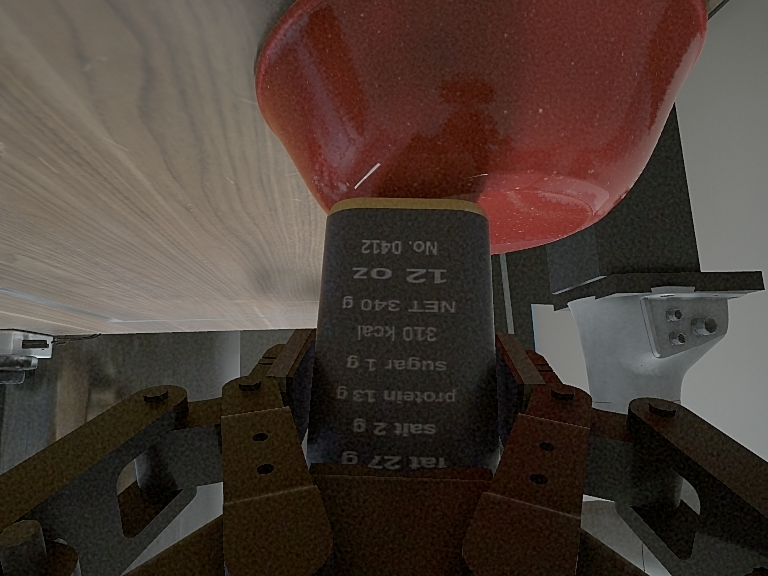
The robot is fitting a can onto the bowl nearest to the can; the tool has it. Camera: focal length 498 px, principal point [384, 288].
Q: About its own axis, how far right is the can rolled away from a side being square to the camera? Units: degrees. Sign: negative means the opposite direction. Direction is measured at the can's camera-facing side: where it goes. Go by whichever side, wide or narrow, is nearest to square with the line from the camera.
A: +1
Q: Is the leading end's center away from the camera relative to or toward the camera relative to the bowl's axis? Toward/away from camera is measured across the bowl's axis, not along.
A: toward
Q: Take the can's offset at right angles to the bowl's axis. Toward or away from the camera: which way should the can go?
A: Away from the camera
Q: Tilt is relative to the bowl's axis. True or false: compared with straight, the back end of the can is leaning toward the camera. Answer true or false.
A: true
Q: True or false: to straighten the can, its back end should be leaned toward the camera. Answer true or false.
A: false
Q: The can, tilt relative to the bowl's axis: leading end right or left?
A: right
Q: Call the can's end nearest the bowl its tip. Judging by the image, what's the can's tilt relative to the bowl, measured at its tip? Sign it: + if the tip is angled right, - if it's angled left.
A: 4°
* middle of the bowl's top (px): [474, 231]
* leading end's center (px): [405, 247]
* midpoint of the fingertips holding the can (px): [403, 365]
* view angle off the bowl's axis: 74 degrees
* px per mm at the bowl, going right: 2.7
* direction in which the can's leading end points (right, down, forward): [0.03, -0.97, 0.22]
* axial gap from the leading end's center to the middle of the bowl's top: 8 mm
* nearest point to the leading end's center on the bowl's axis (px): [475, 251]
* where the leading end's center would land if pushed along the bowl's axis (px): [404, 226]
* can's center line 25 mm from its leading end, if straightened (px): [408, 316]
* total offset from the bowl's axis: 29 mm
